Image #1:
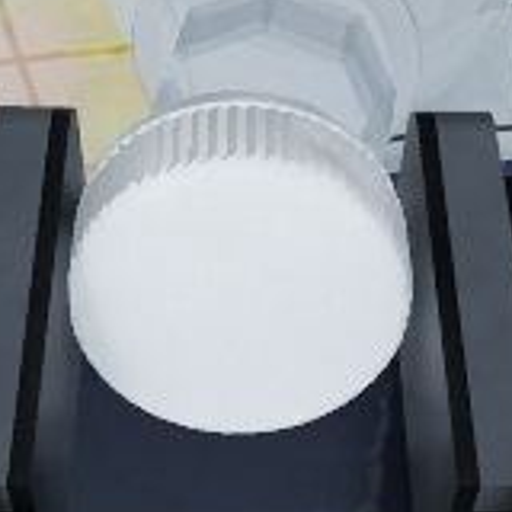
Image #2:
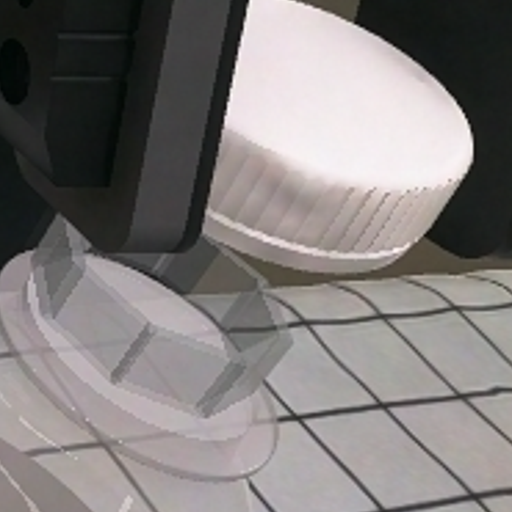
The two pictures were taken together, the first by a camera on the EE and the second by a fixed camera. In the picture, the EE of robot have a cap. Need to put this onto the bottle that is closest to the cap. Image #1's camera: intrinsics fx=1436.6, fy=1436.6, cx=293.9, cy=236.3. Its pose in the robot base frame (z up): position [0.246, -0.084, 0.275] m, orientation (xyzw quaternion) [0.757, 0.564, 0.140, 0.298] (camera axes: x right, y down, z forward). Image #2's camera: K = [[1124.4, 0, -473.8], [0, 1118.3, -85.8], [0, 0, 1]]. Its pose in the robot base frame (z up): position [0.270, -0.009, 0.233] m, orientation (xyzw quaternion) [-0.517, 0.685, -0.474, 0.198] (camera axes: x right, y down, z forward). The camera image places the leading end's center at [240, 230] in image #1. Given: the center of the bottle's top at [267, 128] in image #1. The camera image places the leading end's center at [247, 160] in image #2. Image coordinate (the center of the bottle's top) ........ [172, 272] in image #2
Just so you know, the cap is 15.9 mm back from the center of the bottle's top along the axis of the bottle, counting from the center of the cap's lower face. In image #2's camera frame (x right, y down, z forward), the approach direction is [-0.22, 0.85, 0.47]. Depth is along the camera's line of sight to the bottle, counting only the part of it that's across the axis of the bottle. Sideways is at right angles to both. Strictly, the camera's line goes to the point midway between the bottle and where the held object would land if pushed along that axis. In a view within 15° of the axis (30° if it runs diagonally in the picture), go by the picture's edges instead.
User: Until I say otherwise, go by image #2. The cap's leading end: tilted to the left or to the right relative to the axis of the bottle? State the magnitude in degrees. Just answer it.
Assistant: 3° right
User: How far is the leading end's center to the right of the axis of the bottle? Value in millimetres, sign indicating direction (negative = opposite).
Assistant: 0
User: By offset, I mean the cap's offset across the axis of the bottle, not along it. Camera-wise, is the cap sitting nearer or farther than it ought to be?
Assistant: farther
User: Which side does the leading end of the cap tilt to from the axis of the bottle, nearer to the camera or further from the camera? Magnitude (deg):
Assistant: 9° further
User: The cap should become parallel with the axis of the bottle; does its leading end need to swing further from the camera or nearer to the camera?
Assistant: nearer
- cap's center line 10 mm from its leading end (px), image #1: [240, 295]
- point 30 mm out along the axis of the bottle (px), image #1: [217, 327]
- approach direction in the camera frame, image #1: [0.12, -0.61, 0.78]
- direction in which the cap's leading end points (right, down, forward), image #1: [-0.03, -0.56, 0.83]
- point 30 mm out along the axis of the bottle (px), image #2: [325, 54]
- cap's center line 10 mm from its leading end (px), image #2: [290, 87]
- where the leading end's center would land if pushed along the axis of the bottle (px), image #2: [171, 268]
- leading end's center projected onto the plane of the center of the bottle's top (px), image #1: [264, 133]
